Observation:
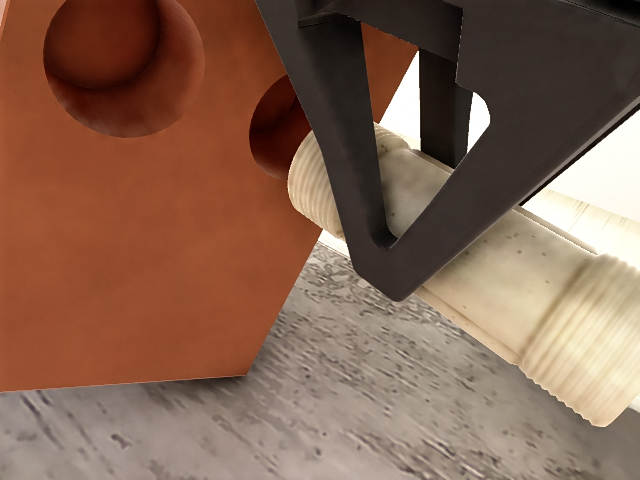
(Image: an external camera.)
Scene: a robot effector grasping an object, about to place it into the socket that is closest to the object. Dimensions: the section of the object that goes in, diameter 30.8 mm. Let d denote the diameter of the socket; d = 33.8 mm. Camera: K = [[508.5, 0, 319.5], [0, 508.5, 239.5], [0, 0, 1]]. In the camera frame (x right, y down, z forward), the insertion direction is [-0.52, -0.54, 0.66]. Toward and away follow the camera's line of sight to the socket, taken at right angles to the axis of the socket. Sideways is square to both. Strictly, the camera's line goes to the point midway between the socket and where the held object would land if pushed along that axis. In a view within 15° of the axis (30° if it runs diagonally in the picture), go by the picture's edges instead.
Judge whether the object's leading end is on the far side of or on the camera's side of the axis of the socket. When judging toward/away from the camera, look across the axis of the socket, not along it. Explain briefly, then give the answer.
Leading end at x=326, y=161, socket at x=303, y=127
Gap along the axis ≈ 12.6 mm
Pushed straight in, it lands at x=303, y=142
Its miss has a component of 9.7 px away from the camera
Scale that way ≈ 2.73 px/mm
Offset = 9.7 / 2.73 = 3.6 mm
Answer: far side

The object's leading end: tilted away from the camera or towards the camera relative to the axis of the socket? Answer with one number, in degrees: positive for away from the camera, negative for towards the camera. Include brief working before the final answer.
If it were straight, the object would be seen about 43° from end-on
It's seen about 57° from end-on
Its back end leans 57 - 43 = 14° away from the camera, so its leading end points towards the camera
Answer: -14

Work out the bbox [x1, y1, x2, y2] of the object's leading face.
[285, 108, 364, 210]

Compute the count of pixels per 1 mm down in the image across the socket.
3.6

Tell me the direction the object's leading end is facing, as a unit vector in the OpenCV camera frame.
[-0.70, -0.53, 0.48]

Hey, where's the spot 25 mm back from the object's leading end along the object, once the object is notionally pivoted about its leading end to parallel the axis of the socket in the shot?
x=381, y=207

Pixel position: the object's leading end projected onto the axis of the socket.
x=327, y=145
